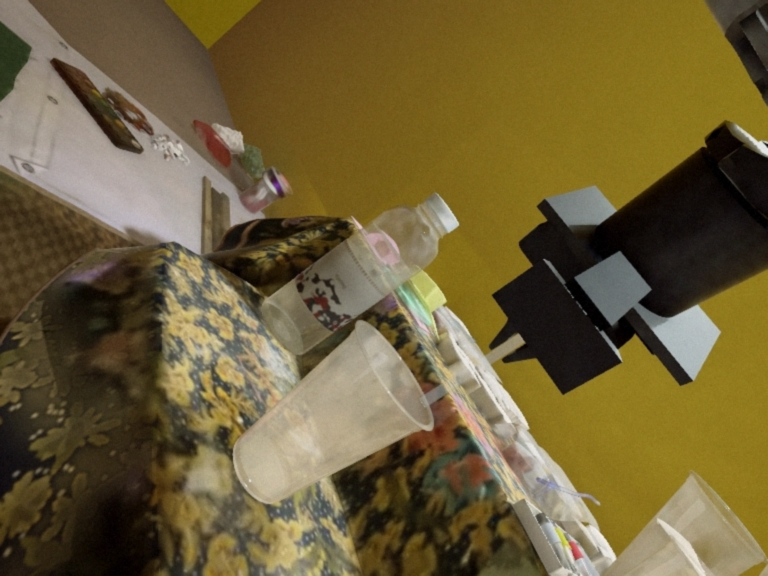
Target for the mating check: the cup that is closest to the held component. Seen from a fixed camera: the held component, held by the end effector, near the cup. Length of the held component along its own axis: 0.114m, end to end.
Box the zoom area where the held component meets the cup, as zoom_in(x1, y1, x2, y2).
zoom_in(240, 260, 540, 560)
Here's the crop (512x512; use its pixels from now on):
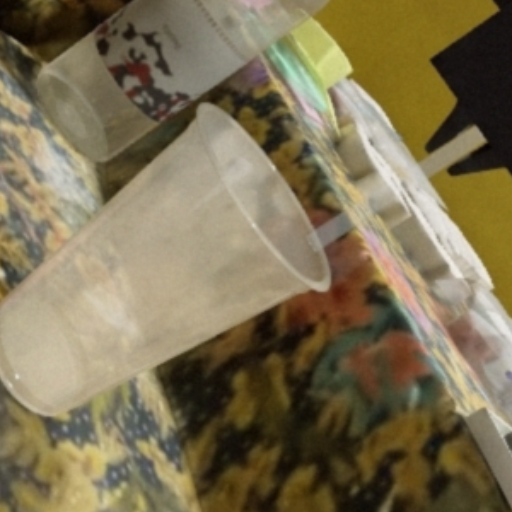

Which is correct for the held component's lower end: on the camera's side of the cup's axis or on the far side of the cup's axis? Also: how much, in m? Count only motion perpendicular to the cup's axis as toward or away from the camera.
Hard to tell from this view: somewhere between 0.0040 m to the camera's side and 0.0080 m to the far side. I'd look again from closer, or from another side.

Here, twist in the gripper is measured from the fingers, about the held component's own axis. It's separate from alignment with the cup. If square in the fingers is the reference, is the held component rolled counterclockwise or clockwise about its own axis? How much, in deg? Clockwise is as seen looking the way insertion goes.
Unclear from this view: probably between 8 deg clockwise and 33 deg counterclockwise. I'd look again from closer, or from another side.

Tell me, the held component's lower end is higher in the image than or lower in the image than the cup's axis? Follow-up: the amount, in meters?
0.0249 m lower

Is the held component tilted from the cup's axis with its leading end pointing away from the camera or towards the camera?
towards

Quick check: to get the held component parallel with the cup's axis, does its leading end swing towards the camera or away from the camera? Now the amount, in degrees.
24 deg away

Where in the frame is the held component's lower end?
(310, 244)

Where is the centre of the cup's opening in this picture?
(266, 191)

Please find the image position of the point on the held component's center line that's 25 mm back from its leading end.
(364, 208)

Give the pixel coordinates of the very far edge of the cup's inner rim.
(285, 183)

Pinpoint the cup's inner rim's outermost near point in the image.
(242, 202)

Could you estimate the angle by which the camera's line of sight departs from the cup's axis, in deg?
77

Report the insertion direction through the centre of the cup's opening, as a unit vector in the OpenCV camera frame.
[-0.79, 0.59, 0.14]

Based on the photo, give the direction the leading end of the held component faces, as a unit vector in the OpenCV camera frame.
[-0.84, 0.47, -0.26]

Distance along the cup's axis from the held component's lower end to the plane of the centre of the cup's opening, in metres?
0.0025 m

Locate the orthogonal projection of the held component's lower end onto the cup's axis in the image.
(272, 187)

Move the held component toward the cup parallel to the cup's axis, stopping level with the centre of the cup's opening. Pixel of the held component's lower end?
(304, 248)
